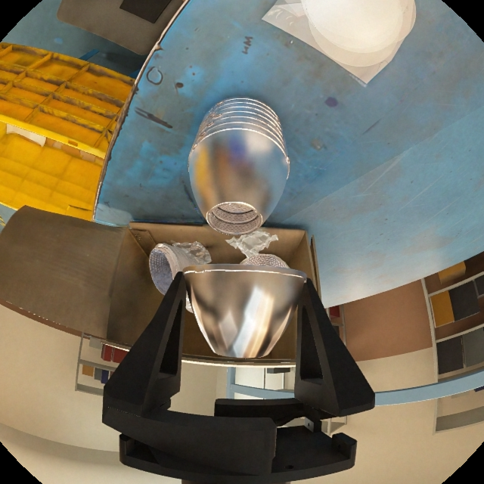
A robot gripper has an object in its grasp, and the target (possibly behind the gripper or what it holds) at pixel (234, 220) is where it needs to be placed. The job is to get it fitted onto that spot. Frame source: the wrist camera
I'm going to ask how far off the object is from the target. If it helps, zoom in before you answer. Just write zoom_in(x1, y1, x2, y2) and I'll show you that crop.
zoom_in(120, 140, 380, 400)
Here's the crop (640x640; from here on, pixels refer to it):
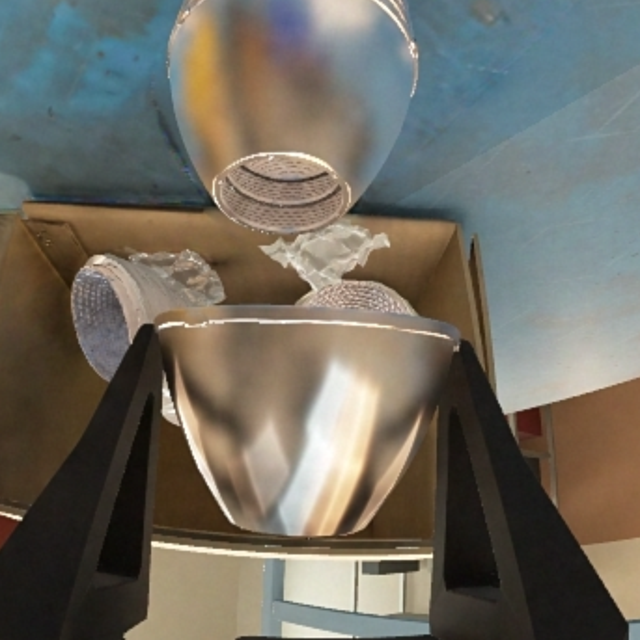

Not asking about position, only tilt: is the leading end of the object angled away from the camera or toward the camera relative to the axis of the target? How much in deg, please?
toward, 14.3°

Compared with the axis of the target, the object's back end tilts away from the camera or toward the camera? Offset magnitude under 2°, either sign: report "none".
away

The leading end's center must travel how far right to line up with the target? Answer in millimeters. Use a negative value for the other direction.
-7.6

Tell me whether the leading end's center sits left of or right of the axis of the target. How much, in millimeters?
right, 7.6 mm

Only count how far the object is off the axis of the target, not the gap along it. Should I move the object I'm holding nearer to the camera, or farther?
I should move it nearer.

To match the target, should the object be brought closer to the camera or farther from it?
Closer
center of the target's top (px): x=281, y=198
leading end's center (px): x=306, y=333
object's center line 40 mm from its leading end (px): x=298, y=501
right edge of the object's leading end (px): x=452, y=338
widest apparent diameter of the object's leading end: 306 px
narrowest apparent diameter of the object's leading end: 43 px
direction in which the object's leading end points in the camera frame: [0.05, -0.96, 0.28]
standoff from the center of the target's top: 25.7 mm
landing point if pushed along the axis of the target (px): x=310, y=240
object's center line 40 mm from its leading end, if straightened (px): x=299, y=504
